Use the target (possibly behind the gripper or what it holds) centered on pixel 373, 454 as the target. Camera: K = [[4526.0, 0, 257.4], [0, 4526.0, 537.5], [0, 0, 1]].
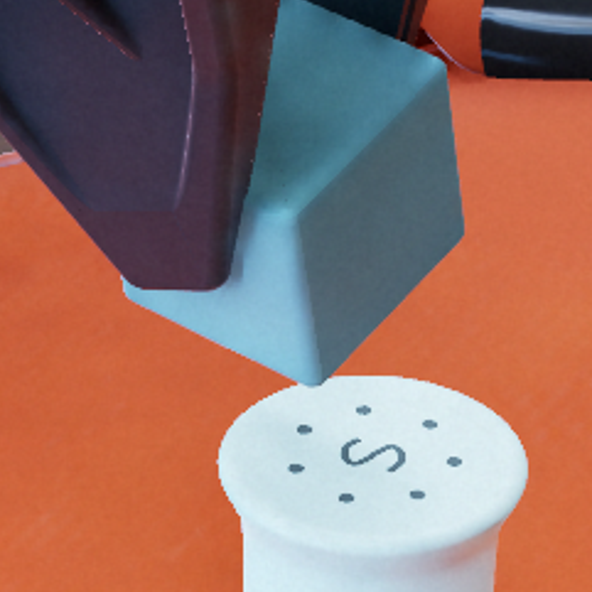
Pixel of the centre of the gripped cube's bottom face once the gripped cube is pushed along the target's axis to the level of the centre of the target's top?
[292, 427]
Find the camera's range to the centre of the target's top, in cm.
42.8 cm
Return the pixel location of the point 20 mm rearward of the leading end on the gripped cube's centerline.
[271, 113]
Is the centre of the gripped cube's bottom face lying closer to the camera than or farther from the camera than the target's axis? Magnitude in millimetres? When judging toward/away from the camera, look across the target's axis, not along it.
farther, 4.3 mm
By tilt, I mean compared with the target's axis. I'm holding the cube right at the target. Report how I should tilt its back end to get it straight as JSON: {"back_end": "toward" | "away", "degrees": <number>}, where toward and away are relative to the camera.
{"back_end": "away", "degrees": 14.0}
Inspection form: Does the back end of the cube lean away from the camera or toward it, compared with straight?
The back end leans 14.0° toward the camera.
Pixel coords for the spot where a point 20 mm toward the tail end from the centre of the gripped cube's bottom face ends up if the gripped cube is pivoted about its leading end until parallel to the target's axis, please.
[300, 81]
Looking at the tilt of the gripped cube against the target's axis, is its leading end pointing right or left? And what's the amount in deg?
right, 7.1°
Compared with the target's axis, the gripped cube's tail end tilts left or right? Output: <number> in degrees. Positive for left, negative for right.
7.1
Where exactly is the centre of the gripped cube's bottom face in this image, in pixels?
[296, 269]
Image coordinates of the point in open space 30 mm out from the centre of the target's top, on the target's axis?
[382, 181]
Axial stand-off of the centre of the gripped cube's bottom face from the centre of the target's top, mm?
17.7 mm
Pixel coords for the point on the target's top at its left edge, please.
[217, 450]
